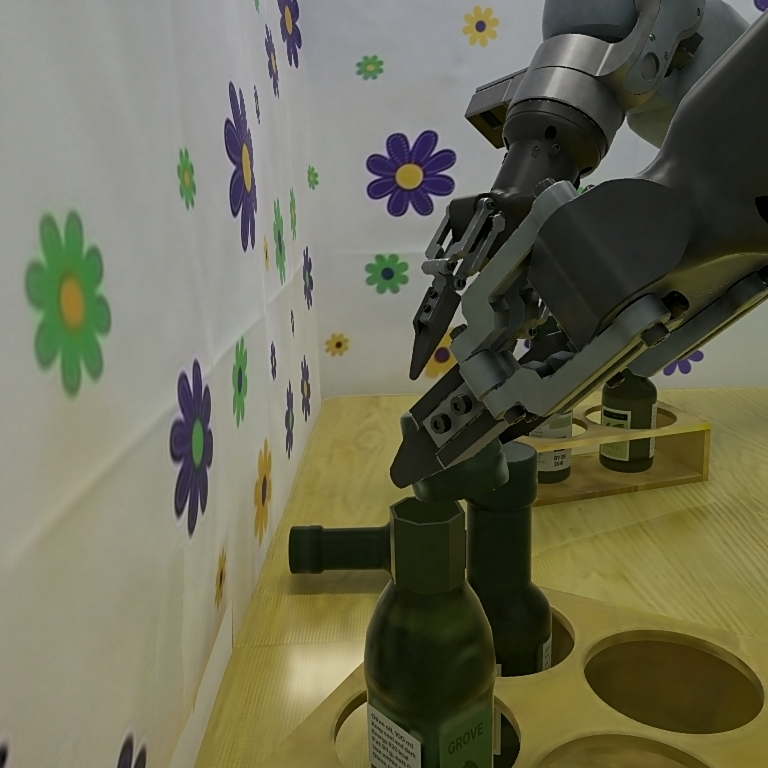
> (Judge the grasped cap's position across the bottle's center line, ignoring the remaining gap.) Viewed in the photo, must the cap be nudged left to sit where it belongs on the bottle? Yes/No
Yes
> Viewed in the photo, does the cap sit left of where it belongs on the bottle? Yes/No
No
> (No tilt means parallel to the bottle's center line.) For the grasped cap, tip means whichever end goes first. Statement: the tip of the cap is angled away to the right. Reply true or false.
true
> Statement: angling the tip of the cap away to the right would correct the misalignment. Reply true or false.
false
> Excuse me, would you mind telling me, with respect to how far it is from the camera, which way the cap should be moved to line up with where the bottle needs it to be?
Farther from the camera
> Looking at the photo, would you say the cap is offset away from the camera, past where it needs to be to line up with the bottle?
No
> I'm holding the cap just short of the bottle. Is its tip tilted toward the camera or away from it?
Toward the camera.
